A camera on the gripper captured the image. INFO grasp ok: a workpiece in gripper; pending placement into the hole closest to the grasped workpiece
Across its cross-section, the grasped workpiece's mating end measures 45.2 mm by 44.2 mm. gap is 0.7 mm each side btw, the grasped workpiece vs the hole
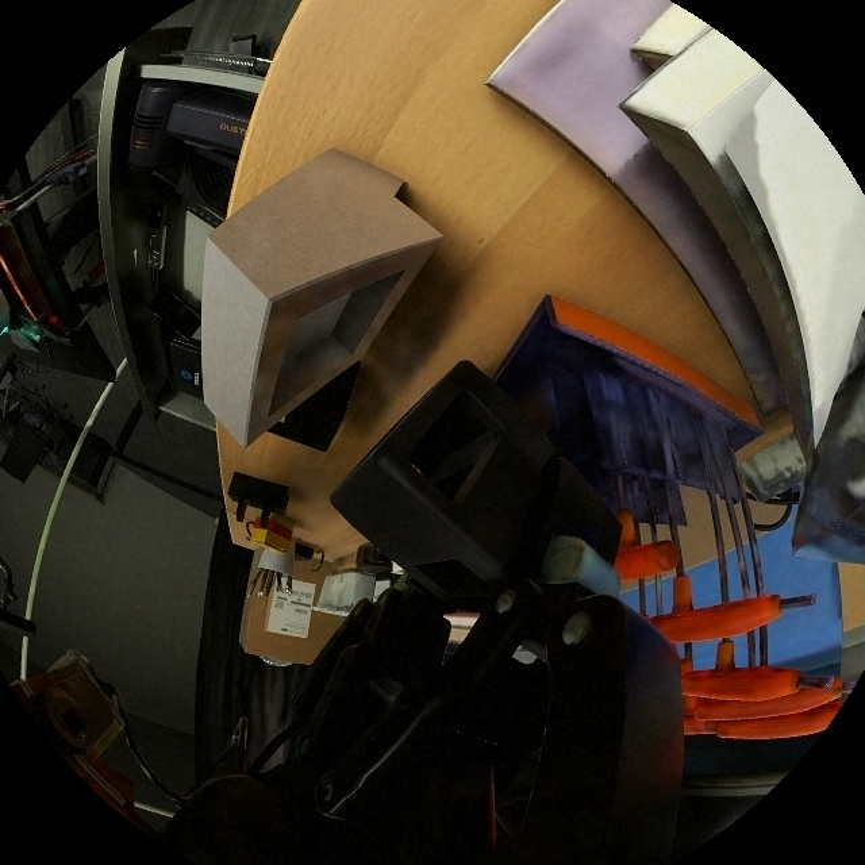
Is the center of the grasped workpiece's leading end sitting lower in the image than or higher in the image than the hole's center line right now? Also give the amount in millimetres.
6.5 mm lower

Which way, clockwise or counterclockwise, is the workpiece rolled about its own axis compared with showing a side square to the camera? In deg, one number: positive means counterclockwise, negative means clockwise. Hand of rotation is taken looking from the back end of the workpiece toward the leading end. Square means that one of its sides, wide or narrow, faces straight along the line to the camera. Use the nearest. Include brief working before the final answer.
Across its leading end, its midline runs from (343, 481) to (428, 391)
Square to the camera, that would run from (339, 483) to (441, 377)
So it's rolled about 34° clockwise
So: -34

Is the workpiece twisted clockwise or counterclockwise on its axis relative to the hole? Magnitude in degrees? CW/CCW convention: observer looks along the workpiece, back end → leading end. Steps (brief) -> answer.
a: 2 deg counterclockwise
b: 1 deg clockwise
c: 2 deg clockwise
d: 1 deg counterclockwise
Across its leading end, its midline runs from (343, 481) to (428, 391)
Matched to the hole, that would run from (344, 480) to (426, 392)
So it's rolled about 2° counterclockwise
So: a

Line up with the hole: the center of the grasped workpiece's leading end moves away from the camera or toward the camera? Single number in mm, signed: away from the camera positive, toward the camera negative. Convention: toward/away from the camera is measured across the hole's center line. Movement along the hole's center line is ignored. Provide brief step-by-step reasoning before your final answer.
Leading end at (390, 430), hole at (332, 342)
Gap along the axis ≈ 32.0 mm
Pushed straight in, it lands at (314, 356)
Its miss has a component of 3.0 px toward the camera
Scale that way ≈ 0.96 px/mm
Offset = 3.0 / 0.96 = 3.1 mm
So: +3.1

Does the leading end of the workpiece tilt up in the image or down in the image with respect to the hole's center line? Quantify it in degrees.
0 deg

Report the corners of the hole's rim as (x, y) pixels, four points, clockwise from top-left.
(294, 321), (406, 268), (352, 355), (267, 418)

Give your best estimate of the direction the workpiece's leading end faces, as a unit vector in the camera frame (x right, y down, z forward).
[-0.71, -0.69, -0.11]
